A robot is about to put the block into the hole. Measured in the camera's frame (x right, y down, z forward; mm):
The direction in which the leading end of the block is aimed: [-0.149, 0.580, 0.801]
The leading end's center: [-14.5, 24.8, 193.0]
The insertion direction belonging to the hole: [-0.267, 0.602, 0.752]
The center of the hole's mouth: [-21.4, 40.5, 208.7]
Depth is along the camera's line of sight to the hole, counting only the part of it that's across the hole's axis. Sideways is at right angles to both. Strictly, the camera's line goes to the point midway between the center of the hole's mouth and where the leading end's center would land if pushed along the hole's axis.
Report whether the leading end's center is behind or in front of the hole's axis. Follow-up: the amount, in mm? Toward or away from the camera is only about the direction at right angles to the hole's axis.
2.5 mm behind
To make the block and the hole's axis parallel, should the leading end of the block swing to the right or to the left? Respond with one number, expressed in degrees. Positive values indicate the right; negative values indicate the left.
-6
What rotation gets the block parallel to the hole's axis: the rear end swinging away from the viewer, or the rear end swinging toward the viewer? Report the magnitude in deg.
5° away
